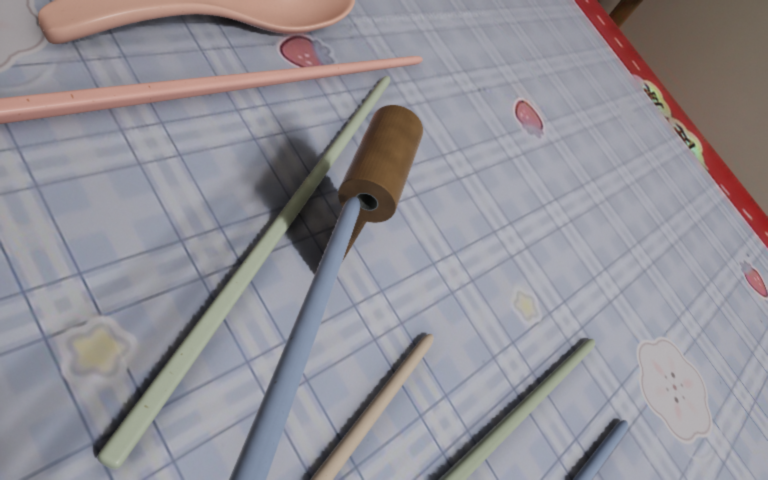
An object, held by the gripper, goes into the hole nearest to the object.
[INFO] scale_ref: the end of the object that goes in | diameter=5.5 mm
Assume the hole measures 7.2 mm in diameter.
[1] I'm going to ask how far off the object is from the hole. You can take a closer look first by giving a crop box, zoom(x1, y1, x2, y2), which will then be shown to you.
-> zoom(300, 160, 420, 280)
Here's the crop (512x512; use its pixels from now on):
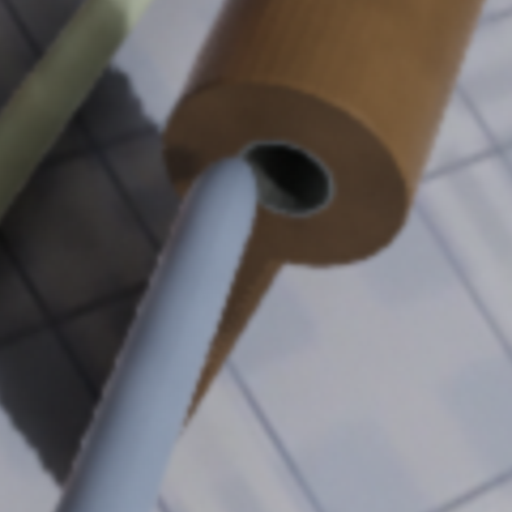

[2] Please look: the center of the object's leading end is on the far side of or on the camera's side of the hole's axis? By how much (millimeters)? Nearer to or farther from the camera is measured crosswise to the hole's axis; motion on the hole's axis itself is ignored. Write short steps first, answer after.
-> Leading end at (236, 164), hole at (284, 178)
Gap along the axis ≈ 2.0 mm
Pushed straight in, it lands at (244, 145)
Its miss has a component of 14.9 px towards the camera
Scale that way ≈ 8.74 px/mm
Offset = 14.9 / 8.74 = 1.7 mm
So: camera's side, 1.7 mm

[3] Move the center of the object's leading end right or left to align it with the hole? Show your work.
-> Leading end at (236, 164), hole at (284, 178)
Gap along the axis ≈ 2.0 mm
Pushed straight in, it lands at (244, 145)
Its miss has a component of 49.1 px left
Scale that way ≈ 13.19 px/mm
Offset = 49.1 / 13.19 = 3.7 mm
So: right

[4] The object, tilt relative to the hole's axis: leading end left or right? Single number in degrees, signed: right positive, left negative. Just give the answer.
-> -2

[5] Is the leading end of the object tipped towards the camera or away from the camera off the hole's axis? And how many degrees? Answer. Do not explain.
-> away, 14°

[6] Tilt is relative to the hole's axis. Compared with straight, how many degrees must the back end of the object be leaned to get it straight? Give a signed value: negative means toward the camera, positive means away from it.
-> +14°
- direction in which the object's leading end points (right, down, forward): [0.16, -0.60, 0.78]
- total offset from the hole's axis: 4.1 mm
